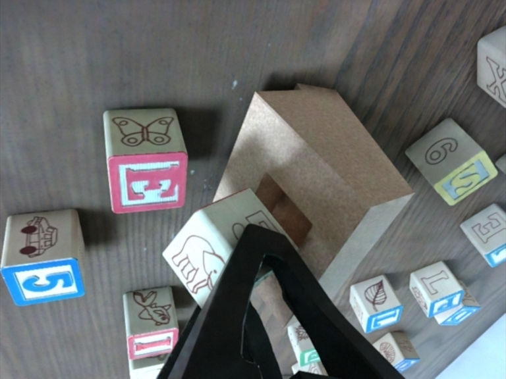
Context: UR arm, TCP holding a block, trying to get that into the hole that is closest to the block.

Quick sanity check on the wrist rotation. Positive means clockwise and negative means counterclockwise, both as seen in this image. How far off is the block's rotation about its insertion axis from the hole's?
12°
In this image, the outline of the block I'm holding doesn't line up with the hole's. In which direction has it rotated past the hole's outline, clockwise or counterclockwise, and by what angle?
Clockwise, 12°.
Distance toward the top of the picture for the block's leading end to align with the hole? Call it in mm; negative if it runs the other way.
3
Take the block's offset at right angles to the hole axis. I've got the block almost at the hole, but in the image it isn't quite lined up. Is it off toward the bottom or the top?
bottom
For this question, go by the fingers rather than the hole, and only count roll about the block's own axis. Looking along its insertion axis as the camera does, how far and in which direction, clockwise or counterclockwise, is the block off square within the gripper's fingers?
It's 7° clockwise off square in the fingers.
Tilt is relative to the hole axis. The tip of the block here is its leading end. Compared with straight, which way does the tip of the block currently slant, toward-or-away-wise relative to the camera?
Away from the camera
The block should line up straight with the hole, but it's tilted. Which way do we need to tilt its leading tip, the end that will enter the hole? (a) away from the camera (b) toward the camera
b
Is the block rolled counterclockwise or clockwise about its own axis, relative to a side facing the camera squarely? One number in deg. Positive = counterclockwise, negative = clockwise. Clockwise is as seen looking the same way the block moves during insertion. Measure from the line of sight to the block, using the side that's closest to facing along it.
11
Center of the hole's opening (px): [273, 223]
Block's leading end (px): [254, 237]
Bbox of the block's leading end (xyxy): [213, 185, 301, 285]
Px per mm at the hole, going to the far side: 1.6
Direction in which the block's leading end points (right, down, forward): [0.58, -0.26, 0.77]
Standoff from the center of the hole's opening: 11 mm
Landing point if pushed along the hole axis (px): [275, 230]
